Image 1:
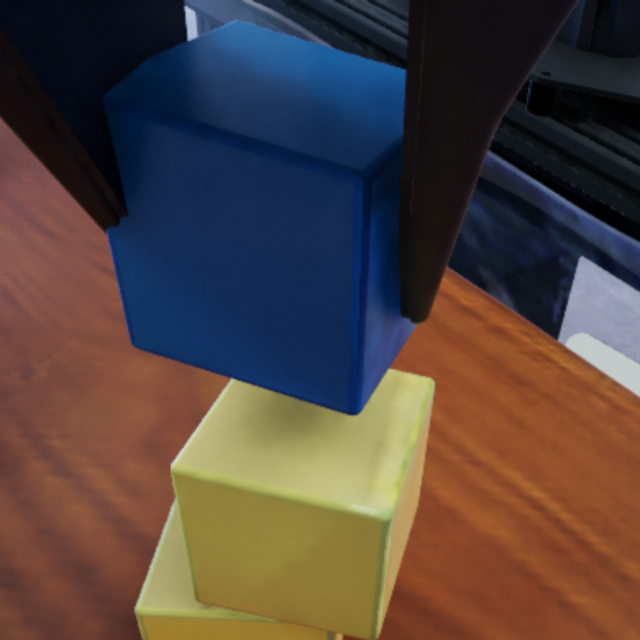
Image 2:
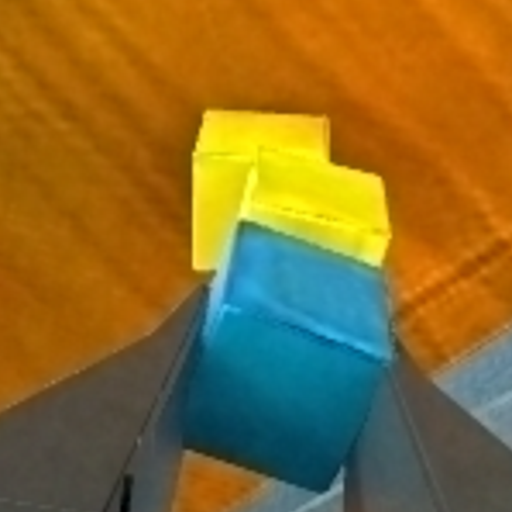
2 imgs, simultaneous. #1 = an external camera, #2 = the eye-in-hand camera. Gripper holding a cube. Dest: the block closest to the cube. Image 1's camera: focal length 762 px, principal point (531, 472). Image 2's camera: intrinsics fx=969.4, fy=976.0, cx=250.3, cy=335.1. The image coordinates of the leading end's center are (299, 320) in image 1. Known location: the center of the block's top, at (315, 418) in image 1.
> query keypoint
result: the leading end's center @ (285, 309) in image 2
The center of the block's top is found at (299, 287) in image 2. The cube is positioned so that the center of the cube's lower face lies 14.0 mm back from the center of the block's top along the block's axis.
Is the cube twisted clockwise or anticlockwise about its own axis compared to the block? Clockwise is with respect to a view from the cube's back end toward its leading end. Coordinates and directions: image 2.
clockwise
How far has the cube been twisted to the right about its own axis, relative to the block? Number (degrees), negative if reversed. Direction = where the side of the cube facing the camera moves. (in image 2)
8.1
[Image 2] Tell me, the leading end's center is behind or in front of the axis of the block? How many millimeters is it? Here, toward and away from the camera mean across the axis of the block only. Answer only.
in front, 3 mm
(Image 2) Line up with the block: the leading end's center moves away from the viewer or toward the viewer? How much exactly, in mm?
away, 3 mm
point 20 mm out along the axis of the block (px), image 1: (315, 295)
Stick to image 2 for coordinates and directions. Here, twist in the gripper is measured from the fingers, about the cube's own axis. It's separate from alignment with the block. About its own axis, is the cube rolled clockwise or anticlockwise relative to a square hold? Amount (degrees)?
clockwise, 12.1°
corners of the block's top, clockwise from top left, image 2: (244, 200), (393, 234), (350, 366), (212, 336)
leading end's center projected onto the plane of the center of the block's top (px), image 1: (300, 403)
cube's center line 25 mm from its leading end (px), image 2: (278, 388)
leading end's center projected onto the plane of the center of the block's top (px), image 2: (287, 273)
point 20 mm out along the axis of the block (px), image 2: (296, 341)
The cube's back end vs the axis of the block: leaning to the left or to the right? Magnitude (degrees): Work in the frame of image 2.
left, 0.3°
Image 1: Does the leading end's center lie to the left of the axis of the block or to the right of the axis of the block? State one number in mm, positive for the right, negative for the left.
-2
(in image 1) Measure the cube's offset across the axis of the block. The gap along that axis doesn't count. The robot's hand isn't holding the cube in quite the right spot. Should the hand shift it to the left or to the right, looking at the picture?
It should shift it to the right.
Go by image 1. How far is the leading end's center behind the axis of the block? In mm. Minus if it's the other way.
3
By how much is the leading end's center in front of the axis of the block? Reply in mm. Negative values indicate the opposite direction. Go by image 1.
-3
